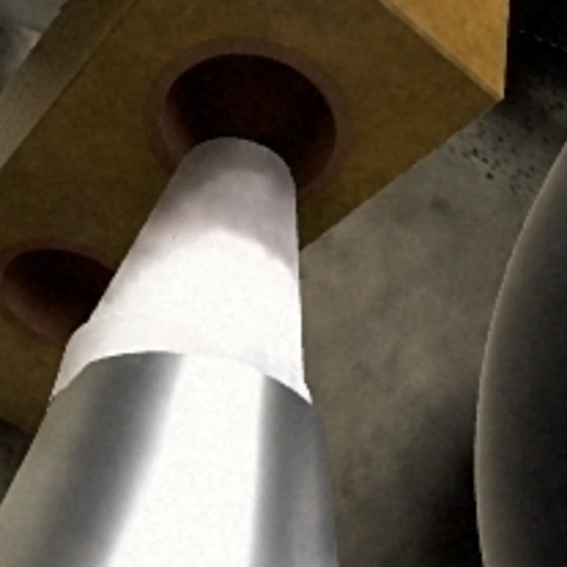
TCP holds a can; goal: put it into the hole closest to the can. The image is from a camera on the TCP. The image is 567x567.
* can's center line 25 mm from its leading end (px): x=208, y=305
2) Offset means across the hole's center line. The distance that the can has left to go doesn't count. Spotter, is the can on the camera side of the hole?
No
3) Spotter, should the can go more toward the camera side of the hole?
Yes
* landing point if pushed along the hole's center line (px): x=244, y=141
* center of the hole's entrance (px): x=247, y=131
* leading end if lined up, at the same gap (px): x=241, y=160
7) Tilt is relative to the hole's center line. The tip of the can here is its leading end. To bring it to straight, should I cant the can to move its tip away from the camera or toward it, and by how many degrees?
Tip away from the camera, 6.7°
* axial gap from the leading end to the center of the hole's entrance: 6 mm
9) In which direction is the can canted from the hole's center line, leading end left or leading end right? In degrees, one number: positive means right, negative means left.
0.6
